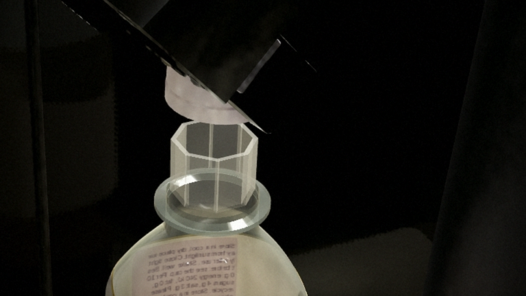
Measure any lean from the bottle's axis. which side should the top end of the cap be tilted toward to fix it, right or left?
left
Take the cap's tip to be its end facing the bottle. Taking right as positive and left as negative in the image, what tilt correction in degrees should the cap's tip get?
2°
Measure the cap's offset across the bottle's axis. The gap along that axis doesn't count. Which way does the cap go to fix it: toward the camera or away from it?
Toward the camera, 3.1 mm.
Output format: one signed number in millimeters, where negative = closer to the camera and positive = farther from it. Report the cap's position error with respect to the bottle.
3.1
